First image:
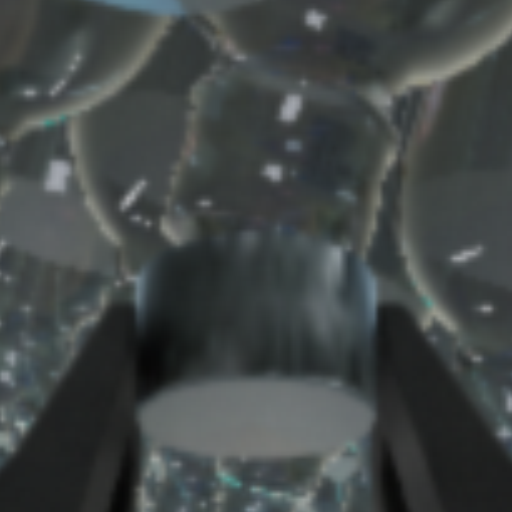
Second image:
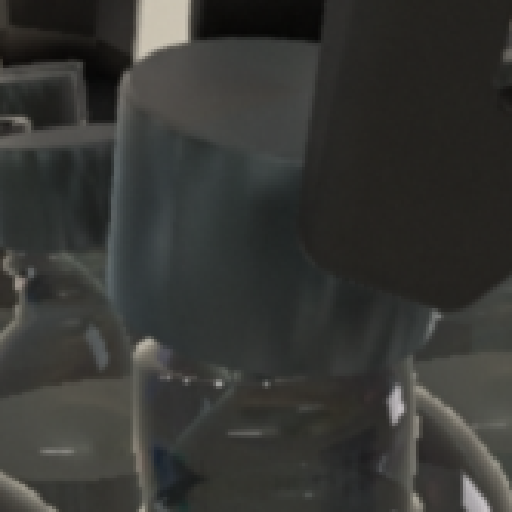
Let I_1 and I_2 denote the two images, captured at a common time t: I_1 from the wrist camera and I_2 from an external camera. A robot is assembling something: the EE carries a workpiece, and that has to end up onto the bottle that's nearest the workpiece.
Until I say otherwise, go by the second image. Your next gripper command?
Tilt the workpiece's back end 11 degrees left and 12 degrees to the far side, pivoting on its leading end. Then guide it straight on.
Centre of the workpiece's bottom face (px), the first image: (254, 287)
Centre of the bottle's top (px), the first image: (259, 251)
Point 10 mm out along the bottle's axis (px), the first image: (239, 328)
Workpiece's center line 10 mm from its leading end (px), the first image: (255, 365)
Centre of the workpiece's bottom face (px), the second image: (270, 295)
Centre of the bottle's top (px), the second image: (270, 345)
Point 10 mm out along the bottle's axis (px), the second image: (265, 229)
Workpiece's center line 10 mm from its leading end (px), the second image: (288, 180)
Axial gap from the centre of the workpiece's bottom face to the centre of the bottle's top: 5 mm
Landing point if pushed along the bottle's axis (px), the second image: (272, 347)
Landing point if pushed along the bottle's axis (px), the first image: (263, 252)
